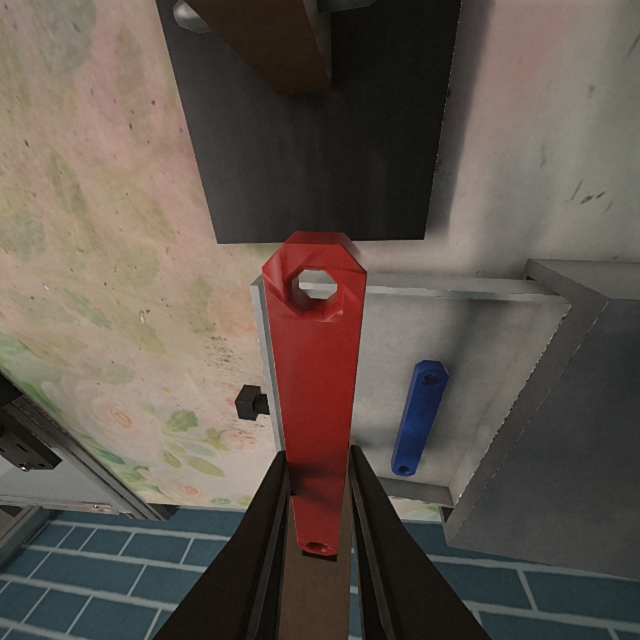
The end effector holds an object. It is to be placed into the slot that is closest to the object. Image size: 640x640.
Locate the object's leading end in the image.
[318, 542]

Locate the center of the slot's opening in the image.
[319, 547]

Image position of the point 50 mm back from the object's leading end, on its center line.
[318, 499]

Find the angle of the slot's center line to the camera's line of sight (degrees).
17°

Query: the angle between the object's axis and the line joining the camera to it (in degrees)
16°

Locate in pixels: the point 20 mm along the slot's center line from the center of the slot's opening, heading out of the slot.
[319, 533]

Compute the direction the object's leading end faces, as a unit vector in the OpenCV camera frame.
[0.00, 0.85, 0.53]

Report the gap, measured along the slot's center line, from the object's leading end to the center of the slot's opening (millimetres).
27 mm

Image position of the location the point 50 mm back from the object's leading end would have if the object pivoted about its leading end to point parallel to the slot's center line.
[317, 495]

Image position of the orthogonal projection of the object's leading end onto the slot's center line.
[319, 527]

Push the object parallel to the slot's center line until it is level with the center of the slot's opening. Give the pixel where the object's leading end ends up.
[319, 561]

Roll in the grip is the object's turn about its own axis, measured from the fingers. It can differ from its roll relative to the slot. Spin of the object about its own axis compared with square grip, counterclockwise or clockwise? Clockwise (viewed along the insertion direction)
clockwise

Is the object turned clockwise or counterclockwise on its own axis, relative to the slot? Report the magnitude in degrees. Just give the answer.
counterclockwise, 1°

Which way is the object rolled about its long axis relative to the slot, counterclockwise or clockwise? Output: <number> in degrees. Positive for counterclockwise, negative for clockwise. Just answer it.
1

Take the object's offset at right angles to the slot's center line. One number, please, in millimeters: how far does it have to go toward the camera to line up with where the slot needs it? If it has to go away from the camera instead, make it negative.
-6 mm

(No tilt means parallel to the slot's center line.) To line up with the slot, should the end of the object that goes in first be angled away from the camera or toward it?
toward

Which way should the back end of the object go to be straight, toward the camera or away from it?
Away from the camera, by 2°.

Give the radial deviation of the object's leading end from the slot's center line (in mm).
6 mm
